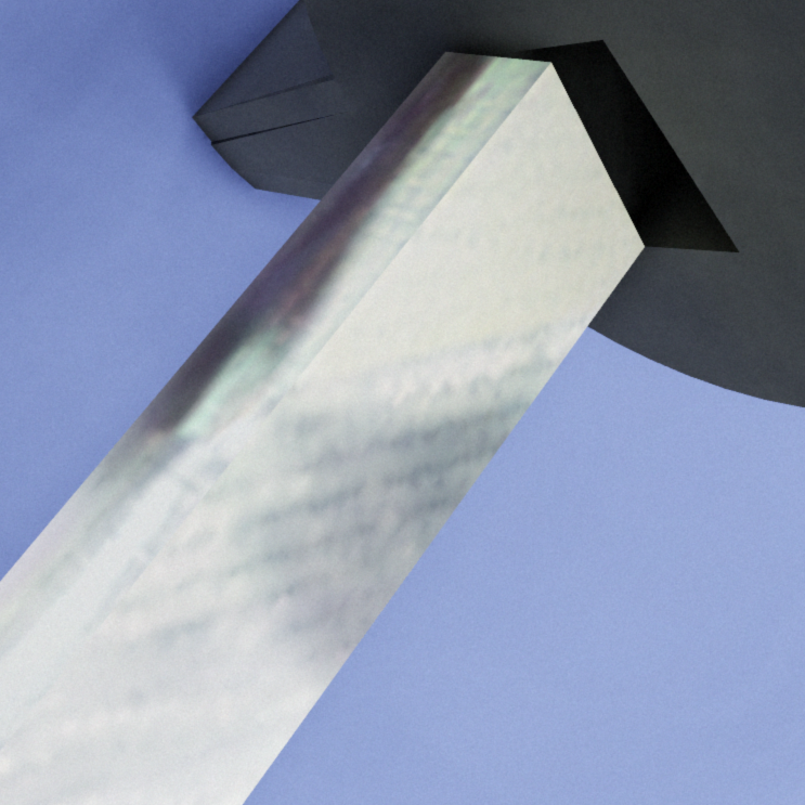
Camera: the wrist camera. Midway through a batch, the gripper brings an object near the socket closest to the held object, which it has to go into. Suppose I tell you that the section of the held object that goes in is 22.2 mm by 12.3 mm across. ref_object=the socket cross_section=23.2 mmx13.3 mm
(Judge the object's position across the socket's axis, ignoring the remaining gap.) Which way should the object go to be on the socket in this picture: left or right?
right

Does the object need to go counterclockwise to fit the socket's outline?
Yes

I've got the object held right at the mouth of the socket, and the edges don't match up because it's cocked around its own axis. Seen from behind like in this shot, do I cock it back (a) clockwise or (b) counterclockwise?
b

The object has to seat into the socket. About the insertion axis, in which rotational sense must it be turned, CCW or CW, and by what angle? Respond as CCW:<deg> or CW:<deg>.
CCW:11

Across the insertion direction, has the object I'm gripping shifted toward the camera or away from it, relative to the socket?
It has shifted away from the camera.

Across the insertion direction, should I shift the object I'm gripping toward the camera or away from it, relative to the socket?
I should shift it toward the camera.
